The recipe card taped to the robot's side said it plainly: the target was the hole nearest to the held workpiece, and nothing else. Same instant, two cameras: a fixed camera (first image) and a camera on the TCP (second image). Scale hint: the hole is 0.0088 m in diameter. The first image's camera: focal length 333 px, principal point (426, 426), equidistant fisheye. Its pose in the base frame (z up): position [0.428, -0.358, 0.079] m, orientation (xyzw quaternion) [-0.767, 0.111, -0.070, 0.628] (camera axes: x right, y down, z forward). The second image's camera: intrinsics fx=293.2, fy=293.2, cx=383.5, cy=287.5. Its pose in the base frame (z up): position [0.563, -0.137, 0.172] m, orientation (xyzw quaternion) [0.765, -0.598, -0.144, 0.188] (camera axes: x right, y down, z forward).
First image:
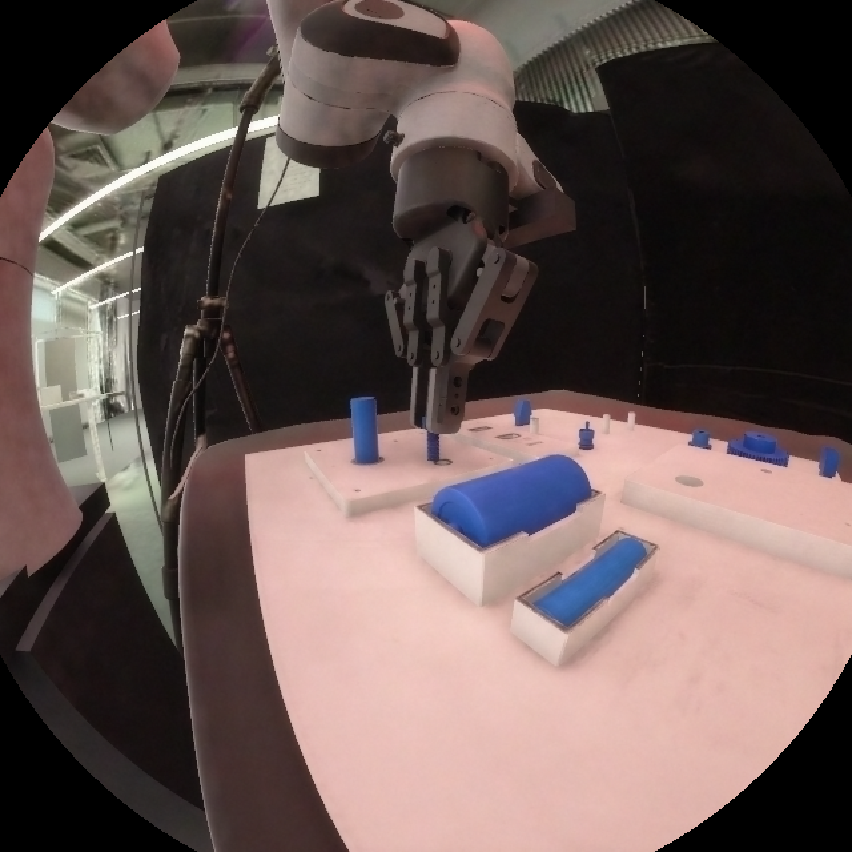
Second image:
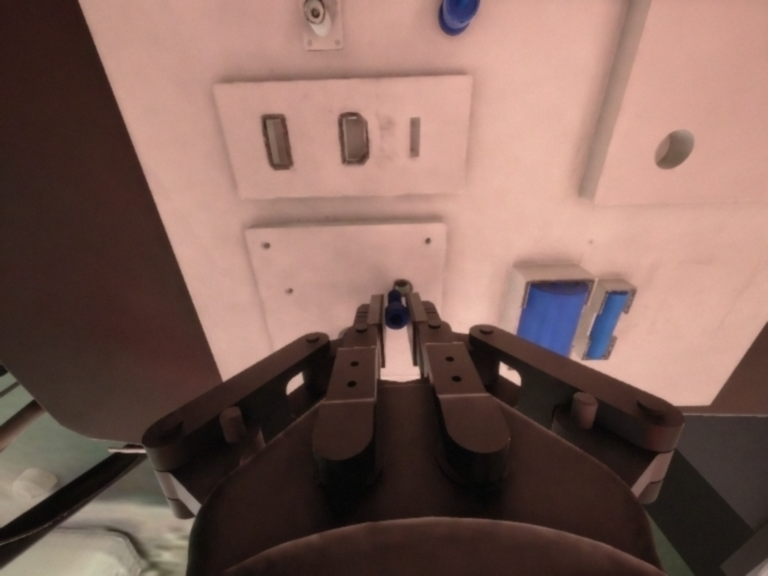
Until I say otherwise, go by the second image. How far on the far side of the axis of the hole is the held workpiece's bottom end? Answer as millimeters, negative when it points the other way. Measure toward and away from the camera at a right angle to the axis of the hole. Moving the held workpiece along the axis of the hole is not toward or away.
3.5
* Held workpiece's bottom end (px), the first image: (433, 459)
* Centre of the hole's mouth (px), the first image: (442, 461)
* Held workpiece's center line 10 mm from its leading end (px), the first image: (433, 444)
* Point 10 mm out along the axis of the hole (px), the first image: (442, 446)
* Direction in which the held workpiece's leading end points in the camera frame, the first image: [0.01, 0.98, 0.19]
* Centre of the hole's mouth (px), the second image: (402, 288)
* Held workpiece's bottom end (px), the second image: (394, 295)
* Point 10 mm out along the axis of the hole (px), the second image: (403, 296)
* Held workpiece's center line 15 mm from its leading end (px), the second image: (395, 307)
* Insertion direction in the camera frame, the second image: [0.00, -0.46, 0.89]
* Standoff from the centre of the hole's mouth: 1.2 mm
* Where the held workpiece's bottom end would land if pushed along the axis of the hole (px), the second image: (394, 294)
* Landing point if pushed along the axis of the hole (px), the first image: (433, 461)
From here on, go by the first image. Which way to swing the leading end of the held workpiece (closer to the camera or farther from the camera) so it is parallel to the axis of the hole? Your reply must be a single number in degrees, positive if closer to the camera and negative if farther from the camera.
-1.0
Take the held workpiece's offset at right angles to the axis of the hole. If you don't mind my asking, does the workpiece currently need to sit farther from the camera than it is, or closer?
closer
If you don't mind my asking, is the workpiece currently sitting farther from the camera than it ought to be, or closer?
farther
